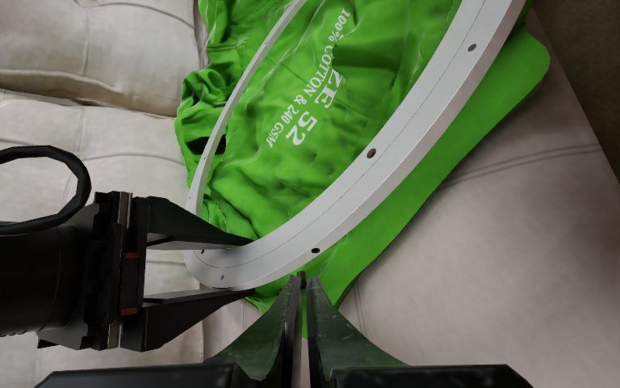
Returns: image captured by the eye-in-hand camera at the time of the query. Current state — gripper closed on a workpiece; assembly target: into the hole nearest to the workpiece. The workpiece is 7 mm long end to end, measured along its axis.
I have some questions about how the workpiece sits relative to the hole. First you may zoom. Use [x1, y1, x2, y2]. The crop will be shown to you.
[240, 210, 340, 310]
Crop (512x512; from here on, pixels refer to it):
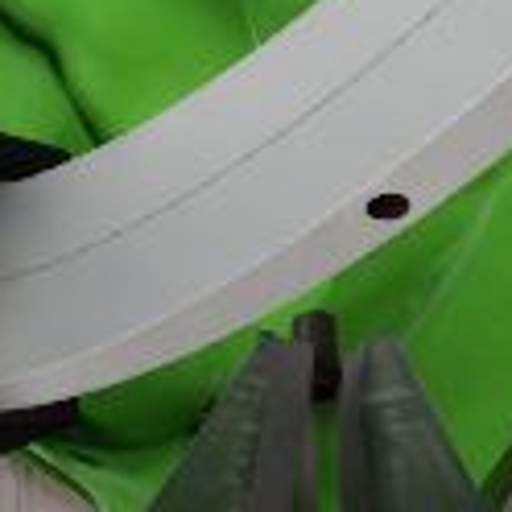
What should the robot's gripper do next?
Move the workpiece 8 mm to the right and 3 mm further from the camera. Then slide it straight in.
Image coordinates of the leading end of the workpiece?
[313, 323]
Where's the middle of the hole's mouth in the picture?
[388, 207]
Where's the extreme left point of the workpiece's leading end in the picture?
[290, 325]
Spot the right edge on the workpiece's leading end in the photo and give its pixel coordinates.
[337, 321]
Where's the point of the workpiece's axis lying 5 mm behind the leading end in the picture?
[316, 372]
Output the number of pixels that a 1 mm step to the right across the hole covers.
10.3
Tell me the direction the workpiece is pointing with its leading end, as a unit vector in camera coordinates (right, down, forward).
[-0.07, -0.70, 0.71]
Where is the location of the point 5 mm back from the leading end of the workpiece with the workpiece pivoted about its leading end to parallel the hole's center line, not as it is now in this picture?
[316, 372]
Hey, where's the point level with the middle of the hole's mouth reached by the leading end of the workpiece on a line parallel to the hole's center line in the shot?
[305, 198]
